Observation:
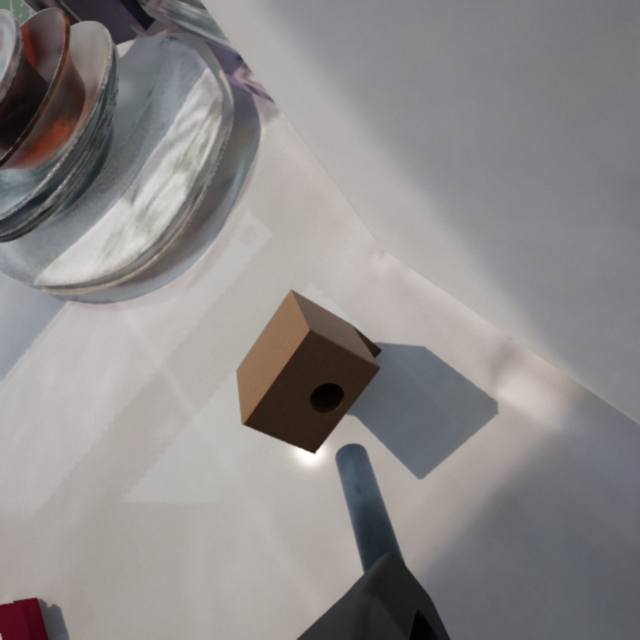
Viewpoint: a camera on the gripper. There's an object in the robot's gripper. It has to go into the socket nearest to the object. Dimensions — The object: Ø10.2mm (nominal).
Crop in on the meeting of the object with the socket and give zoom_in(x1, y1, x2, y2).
zoom_in(220, 330, 450, 560)
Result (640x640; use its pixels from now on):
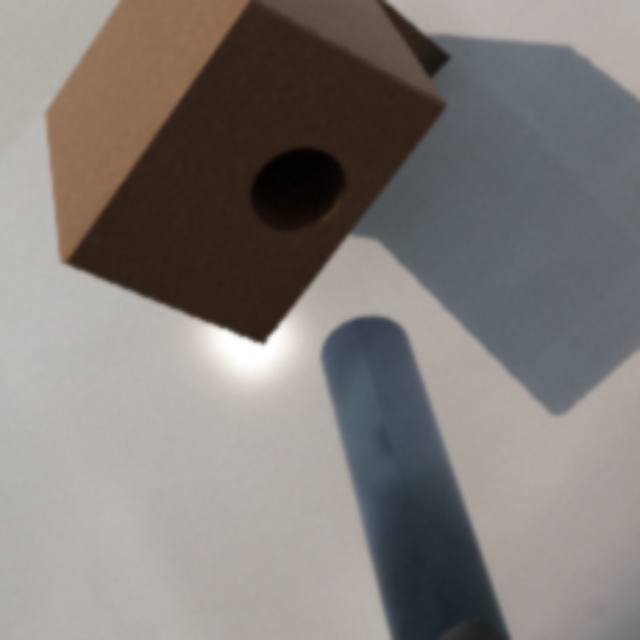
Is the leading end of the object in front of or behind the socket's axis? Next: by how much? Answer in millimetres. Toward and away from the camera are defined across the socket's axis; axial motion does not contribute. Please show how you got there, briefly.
Leading end at (363, 344), socket at (298, 190)
Gap along the axis ≈ 18.6 mm
Pushed straight in, it lands at (321, 245)
Its miss has a component of 59.4 px away from the viewer
Scale that way ≈ 6.5 px/mm
Offset = 59.4 / 6.5 = 9.1 mm
Final answer: behind, 9.1 mm
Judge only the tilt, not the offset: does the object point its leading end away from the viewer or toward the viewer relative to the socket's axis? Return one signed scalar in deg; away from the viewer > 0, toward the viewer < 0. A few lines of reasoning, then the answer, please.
Leading end at (363, 344)
30 mm back along its center line: (435, 589)
If it were straight, that would be at (454, 564)
The difference has a component of 16.9 px away from the viewer
At about 7.3 px/mm, that's 16.9 / 7.3 = 2.3 mm
Its back end leans asin(2.3 / 30) = 4° that way, so its leading end points toward the viewer
Final answer: -4
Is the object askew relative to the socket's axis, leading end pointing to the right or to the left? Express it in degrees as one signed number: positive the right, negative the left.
5
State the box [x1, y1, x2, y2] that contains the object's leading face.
[318, 310, 407, 376]
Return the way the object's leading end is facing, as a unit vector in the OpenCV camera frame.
[-0.16, -0.49, 0.85]
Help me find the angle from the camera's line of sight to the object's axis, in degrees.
48 deg
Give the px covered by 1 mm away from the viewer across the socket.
6.7
